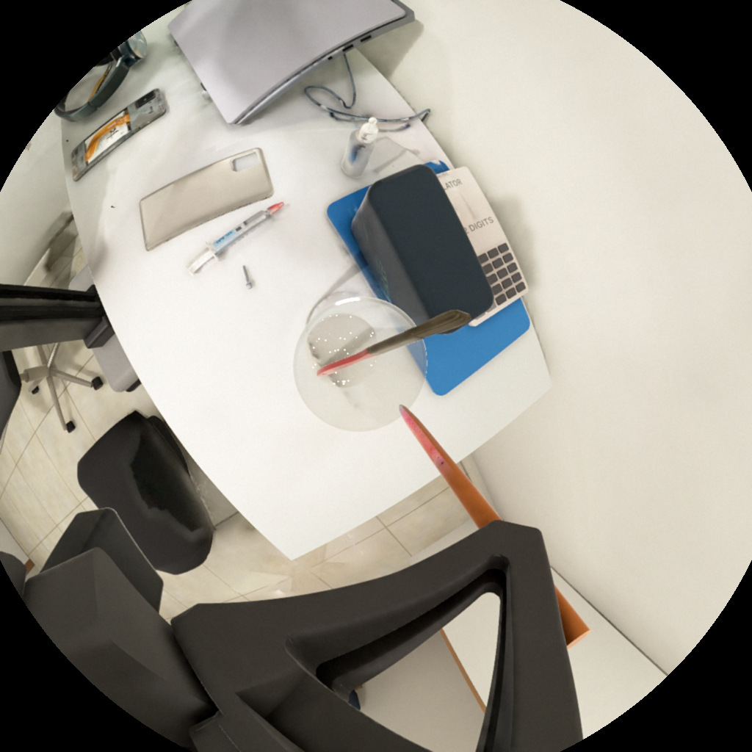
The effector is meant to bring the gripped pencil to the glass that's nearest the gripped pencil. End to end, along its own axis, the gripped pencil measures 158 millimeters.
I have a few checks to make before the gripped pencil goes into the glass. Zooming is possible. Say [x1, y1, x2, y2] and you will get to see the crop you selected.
[230, 290, 530, 590]
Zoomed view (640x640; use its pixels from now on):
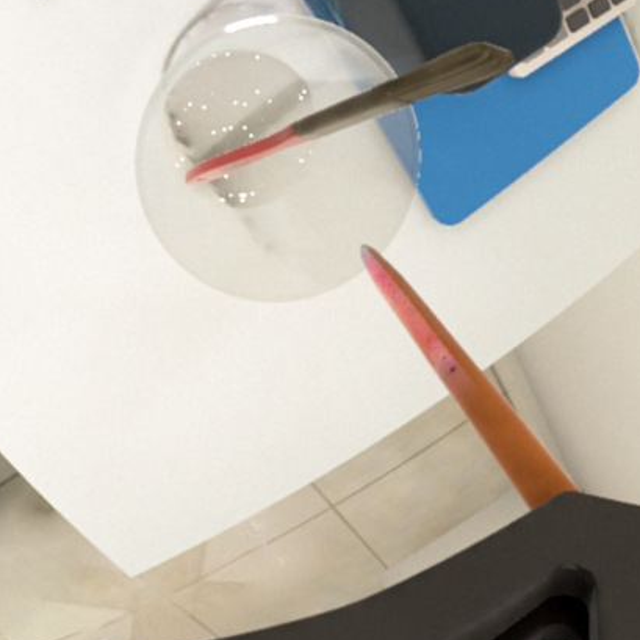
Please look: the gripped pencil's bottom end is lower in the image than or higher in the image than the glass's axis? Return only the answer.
Lower
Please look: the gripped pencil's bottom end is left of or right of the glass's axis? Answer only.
Right
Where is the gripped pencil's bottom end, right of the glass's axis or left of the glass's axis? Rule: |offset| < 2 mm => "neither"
Right
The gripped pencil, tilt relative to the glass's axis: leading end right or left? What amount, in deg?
4° right
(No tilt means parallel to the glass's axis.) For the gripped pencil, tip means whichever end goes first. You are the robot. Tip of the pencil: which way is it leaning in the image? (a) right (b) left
a
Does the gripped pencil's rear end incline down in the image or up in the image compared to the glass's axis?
Down
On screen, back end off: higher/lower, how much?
Lower, 3°
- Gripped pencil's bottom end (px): (363, 247)
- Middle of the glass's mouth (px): (284, 163)
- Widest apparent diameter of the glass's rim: 276 px
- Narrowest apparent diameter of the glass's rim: 266 px
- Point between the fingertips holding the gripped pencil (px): (608, 527)
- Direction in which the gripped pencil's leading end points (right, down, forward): [-0.17, -0.23, 0.96]
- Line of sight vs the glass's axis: 14°
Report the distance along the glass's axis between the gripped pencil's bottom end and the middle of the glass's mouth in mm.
Hard to tell when looking along the axis: roughly 0 to 7 mm. A look from the side would help.
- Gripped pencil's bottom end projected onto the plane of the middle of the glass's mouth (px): (363, 247)
